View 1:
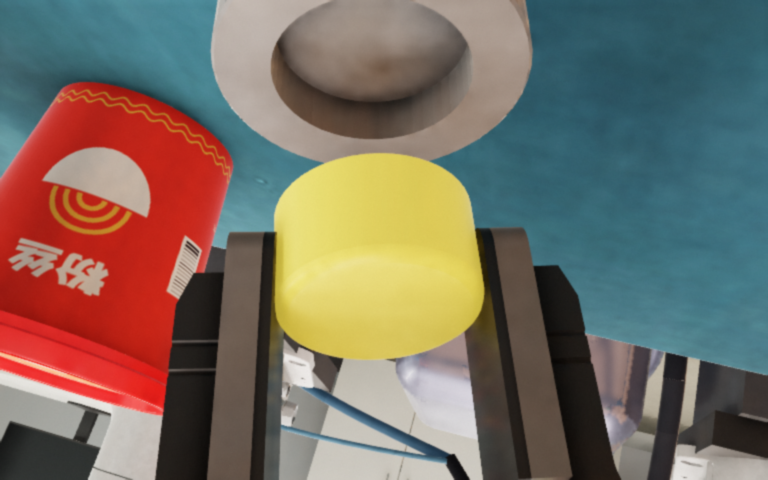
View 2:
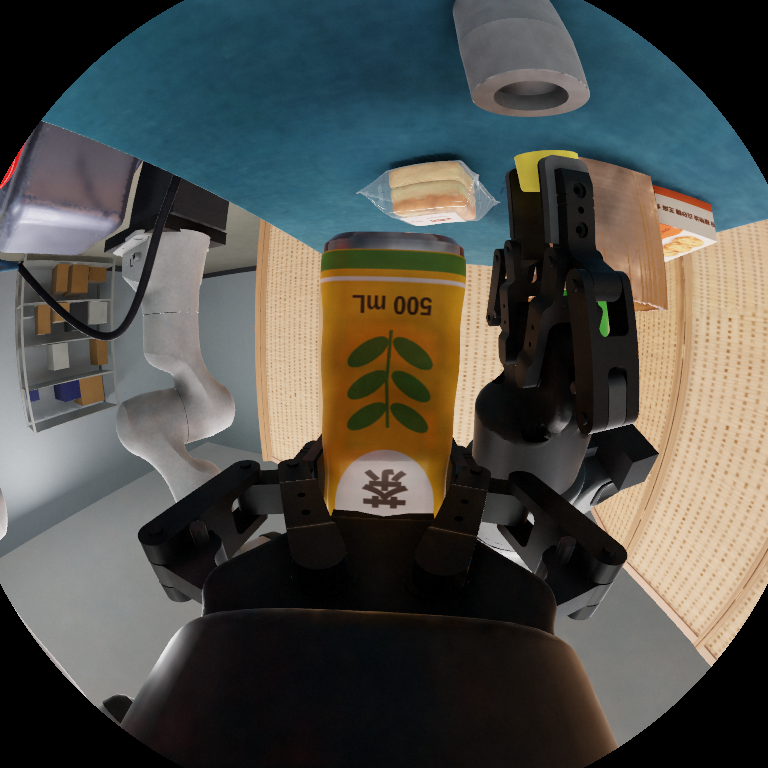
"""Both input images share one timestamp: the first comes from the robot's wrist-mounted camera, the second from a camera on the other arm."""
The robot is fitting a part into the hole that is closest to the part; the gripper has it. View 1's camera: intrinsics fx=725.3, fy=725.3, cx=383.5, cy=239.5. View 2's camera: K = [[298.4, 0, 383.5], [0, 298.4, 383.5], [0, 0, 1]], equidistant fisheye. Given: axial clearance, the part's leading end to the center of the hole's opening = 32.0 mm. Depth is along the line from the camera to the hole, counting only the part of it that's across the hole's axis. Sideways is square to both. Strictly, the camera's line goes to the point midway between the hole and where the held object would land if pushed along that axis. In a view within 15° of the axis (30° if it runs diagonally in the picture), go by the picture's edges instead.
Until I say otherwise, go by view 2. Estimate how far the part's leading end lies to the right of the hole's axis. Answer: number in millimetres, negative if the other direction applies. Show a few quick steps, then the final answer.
Leading end at (545, 155), hole at (531, 97)
Gap along the axis ≈ 32.0 mm
Pushed straight in, it lands at (534, 97)
Its miss has a component of 2.6 px right
Scale that way ≈ 2.04 px/mm
Offset = 2.6 / 2.04 = 1.3 mm
Answer: 1.3

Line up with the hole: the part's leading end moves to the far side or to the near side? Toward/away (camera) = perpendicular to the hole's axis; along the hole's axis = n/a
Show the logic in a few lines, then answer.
View 2: leading end at (545, 155), hole at (531, 97)
View 1: leading end at (373, 219), hole at (372, 75)
Let g be the gap along the axis, d the offset away from view 2's camera, and s the offset to the right in view 2
s ≈ 1.3 mm
In view 2 it looks 29.3 mm out along the axis: 0.9 g + 0.43 d = 29.3
In view 1 it looks 0.2 mm across the axis (right is positive): 0.88 d - 0.48 s = 0.2
Solving: g = 32.1 mm, d = 0.9 mm
Answer: near side

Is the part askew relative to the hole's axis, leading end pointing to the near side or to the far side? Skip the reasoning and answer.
near side

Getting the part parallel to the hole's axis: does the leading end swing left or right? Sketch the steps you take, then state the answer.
Leading end at (545, 155)
10 mm back along its center line: (549, 175)
If it were straight, that would be at (548, 175)
The difference has a component of 1.1 px right
At about 2.06 px/mm, that's 1.1 / 2.06 = 0.5 mm
Its back end leans asin(0.5 / 10) = 3° that way, so its leading end points left
Answer: right
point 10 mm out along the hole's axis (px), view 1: (372, 118)
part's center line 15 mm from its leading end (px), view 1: (379, 300)
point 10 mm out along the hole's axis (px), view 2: (535, 114)
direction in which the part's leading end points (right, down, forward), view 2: [-0.23, -0.84, -0.49]
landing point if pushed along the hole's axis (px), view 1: (373, 69)

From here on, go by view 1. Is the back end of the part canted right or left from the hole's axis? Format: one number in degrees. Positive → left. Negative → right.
-4

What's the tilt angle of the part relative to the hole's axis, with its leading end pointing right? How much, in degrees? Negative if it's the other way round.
-4
